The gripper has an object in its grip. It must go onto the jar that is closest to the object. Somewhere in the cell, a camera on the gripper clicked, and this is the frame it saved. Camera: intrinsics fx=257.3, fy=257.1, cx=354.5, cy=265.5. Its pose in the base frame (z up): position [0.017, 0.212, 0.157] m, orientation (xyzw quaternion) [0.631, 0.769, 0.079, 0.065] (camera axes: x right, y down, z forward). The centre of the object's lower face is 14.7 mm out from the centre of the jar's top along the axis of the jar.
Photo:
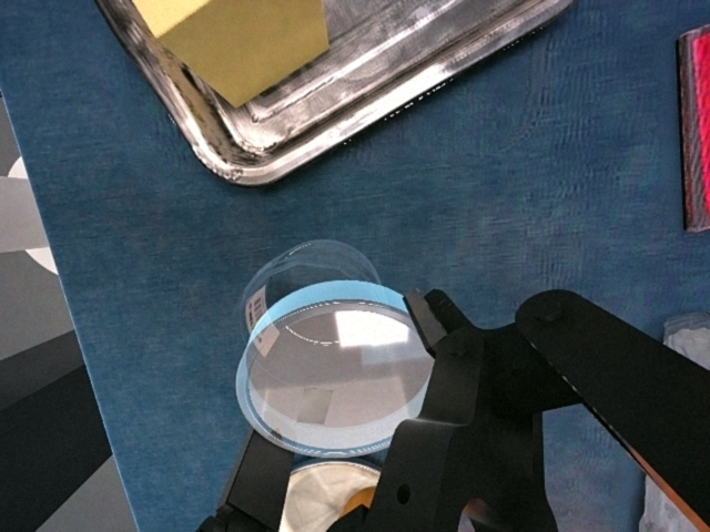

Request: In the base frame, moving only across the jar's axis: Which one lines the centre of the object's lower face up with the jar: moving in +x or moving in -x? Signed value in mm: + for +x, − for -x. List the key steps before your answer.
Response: Move right ≈ -17.7 mm, along [0.01, 1.00, 0.00]
Move away from the camera ≈ -2.2 mm, along [1.00, -0.01, 0.00]
x: -17.7 × 0.01 + -2.2 × 1.0 = -2.4 mm
=> -2.4
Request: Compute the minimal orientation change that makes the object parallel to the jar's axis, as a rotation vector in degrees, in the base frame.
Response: [7, -10, 0]
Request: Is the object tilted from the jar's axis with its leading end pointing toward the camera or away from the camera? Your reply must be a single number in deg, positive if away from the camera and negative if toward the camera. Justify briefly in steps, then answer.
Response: Leading end at [343, 364]
10 mm back along its center line: [344, 382]
If it were straight, that would be at [342, 378]
The difference has a component of 3.7 px away from the camera
At about 2.17 px/mm, that's 3.7 / 2.17 = 1.7 mm
Its tail end leans asin(1.7 / 10) = 10° that way, so its leading end points toward the camera
=> -10
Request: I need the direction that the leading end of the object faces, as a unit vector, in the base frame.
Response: [-0.17, -0.12, -0.98]
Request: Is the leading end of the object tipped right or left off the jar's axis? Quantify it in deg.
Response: 7° left
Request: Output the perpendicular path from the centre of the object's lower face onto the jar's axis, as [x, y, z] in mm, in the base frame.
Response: [-2.5, -17.7, 0.0]
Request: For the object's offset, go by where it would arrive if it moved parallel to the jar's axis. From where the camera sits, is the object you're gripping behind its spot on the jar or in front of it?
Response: Behind
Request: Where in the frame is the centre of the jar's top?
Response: [311, 336]
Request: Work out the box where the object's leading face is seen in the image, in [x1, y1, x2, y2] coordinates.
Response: [246, 280, 434, 427]
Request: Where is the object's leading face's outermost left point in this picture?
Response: [246, 354]
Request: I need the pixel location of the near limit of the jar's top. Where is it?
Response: [325, 263]
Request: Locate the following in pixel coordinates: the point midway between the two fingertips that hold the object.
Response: [345, 363]
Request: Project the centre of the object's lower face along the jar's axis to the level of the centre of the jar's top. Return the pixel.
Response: [344, 347]
